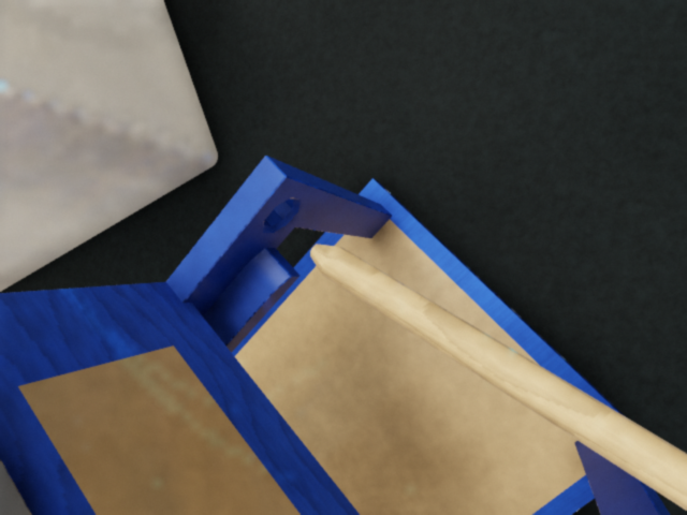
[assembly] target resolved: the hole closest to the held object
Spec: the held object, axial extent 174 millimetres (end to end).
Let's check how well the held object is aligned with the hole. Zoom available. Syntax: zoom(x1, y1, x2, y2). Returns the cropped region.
zoom(220, 180, 400, 360)
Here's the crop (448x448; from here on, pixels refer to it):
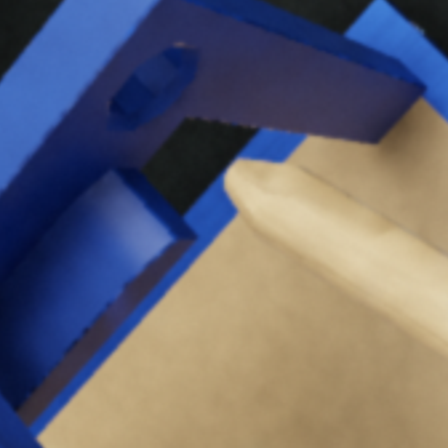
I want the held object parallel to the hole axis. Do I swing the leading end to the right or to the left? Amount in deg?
Right, 13°
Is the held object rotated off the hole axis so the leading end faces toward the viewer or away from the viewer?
Away
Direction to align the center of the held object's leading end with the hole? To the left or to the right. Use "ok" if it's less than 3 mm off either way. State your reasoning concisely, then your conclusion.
Leading end at [233, 172], hole at [153, 87]
Gap along the axis ≈ 12.6 mm
Pushed straight in, it lands at [153, 88]
Its miss has a component of 0.2 px to the right
Scale that way ≈ 9.6 px/mm
Offset = 0.2 / 9.6 = 0.0 mm
Final answer: ok
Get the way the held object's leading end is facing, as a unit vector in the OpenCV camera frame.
[-0.79, -0.48, 0.39]
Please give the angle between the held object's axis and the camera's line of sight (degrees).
63°
